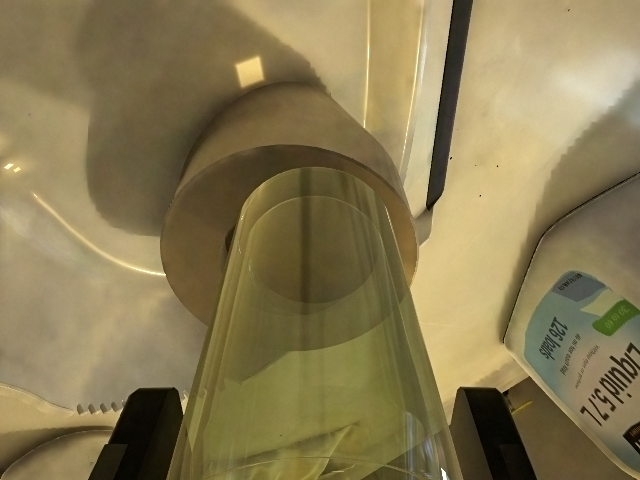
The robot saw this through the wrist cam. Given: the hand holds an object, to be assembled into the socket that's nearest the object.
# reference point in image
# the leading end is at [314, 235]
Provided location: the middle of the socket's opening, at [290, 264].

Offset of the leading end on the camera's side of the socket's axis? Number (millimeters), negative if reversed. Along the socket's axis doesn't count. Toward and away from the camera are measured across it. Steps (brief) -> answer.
Leading end at [314, 235], socket at [290, 264]
Gap along the axis ≈ 9.0 mm
Pushed straight in, it lands at [314, 219]
Its miss has a component of 46.2 px toward the camera
Scale that way ≈ 2.6 px/mm
Offset = 46.2 / 2.6 = 17.8 mm
So: 17.8
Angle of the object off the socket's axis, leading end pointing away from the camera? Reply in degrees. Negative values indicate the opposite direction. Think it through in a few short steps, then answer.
If it were straight, the object would be seen about 35° from end-on
It's seen about 31° from end-on
Its back end leans 35 - 31 = 4° toward the camera, so its leading end points away from the camera
So: 4
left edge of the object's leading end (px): [237, 233]
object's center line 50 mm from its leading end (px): [314, 363]
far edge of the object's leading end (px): [311, 296]
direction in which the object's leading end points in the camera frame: [-0.01, -0.52, 0.85]
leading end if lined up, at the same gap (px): [289, 282]
